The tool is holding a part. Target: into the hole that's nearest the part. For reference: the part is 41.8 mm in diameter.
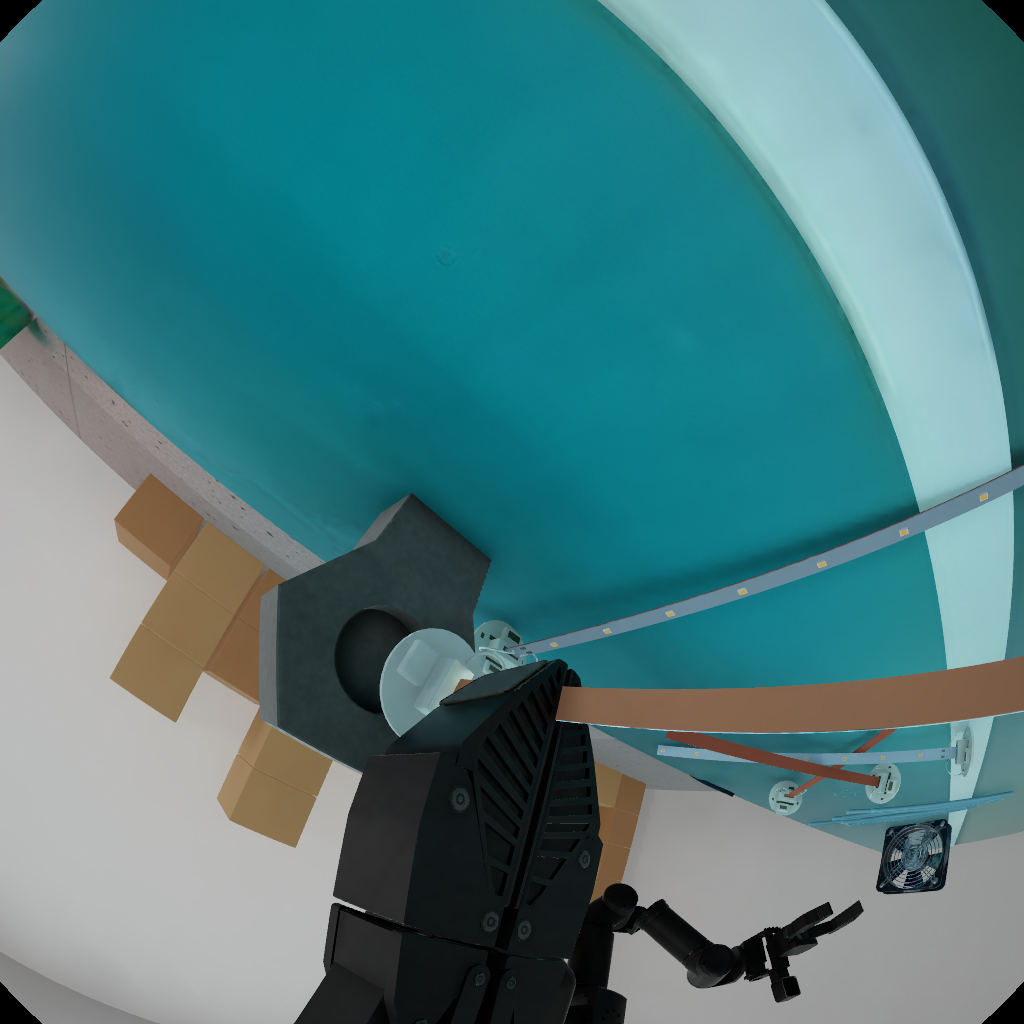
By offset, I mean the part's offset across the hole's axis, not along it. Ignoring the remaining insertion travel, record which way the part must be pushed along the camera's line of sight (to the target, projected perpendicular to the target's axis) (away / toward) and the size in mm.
Toward, 3.0 mm
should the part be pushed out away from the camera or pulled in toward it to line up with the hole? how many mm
pulled in toward the camera, 3.0 mm
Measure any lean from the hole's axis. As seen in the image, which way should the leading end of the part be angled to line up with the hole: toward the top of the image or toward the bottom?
bottom
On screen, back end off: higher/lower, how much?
Lower, 5°
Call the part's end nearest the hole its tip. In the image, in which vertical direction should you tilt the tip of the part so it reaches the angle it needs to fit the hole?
Down
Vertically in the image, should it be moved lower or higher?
Higher
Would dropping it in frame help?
No
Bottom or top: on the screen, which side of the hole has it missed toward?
bottom
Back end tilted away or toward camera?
away
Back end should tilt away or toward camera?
toward
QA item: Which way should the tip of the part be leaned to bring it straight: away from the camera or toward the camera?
The tip should be leaned 2° away from the camera.
